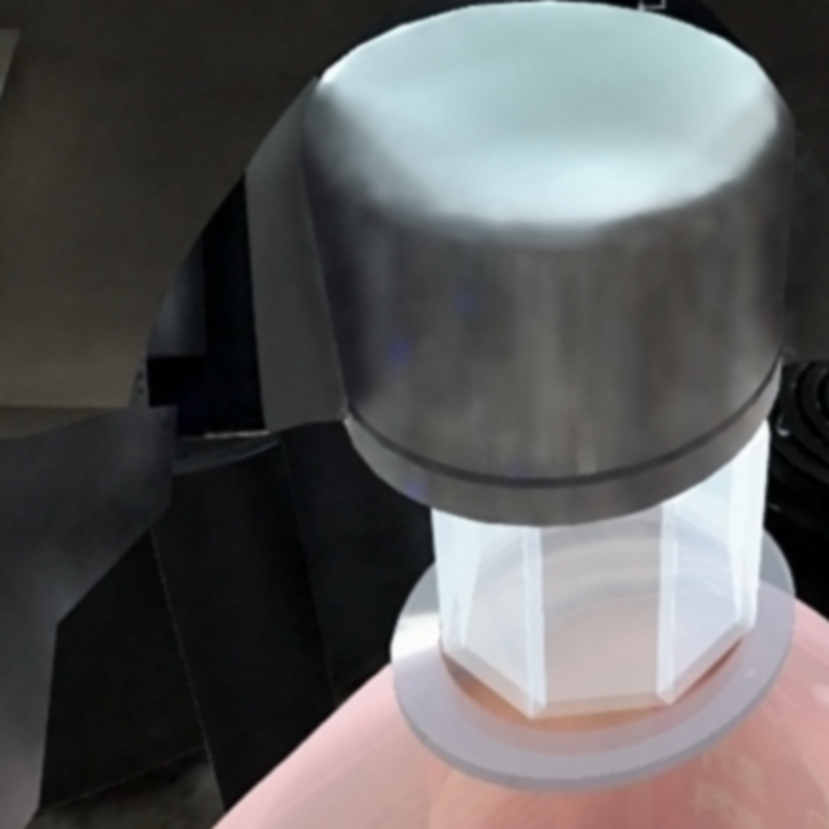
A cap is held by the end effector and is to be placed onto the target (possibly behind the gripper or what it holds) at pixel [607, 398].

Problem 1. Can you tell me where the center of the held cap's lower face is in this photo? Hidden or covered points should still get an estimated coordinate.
[574, 361]
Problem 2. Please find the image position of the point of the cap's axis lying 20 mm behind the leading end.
[564, 139]
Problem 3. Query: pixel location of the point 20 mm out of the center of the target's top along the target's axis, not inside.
[606, 164]
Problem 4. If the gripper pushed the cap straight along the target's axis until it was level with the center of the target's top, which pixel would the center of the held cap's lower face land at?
[575, 404]
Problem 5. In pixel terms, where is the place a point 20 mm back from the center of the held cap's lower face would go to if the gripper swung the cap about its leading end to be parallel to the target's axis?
[569, 114]
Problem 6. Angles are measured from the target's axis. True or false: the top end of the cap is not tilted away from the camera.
True
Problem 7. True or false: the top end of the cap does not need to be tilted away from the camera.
False
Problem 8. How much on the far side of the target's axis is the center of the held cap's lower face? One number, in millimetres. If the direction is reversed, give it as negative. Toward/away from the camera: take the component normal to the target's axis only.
-0.5
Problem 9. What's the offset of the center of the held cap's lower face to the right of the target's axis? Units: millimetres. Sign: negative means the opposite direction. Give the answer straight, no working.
-2.4
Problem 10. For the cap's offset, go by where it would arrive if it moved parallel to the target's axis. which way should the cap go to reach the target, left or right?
right
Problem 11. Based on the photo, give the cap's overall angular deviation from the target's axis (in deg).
11 degrees
